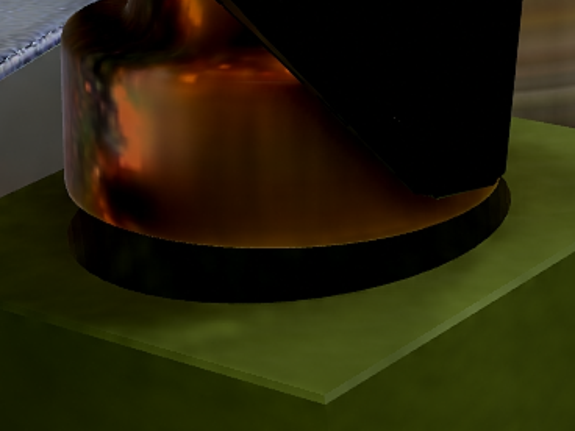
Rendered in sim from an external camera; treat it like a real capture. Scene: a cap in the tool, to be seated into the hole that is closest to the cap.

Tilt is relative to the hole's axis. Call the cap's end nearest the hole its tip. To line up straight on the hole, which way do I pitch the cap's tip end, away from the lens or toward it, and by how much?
Away from the lens, 2.5°
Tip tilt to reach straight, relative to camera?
2.5° away from the camera.
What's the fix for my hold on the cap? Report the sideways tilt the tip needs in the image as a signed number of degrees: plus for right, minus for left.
4.1°
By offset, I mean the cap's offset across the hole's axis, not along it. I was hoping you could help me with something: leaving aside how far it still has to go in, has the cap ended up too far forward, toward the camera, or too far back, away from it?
back
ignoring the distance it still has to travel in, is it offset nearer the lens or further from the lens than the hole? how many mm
further from the lens, 1.2 mm
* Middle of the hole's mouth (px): [288, 211]
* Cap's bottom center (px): [283, 176]
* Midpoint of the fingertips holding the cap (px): [287, 135]
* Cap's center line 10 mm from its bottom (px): [281, 103]
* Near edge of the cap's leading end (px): [291, 250]
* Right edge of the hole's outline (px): [509, 189]
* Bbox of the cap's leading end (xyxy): [64, 112, 501, 250]
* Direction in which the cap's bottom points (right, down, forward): [0.01, 0.95, 0.32]
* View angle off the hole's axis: 68.3°
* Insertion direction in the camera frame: [0.08, 0.93, 0.36]
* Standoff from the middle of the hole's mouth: 4.5 mm
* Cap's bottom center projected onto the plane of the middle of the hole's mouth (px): [286, 208]
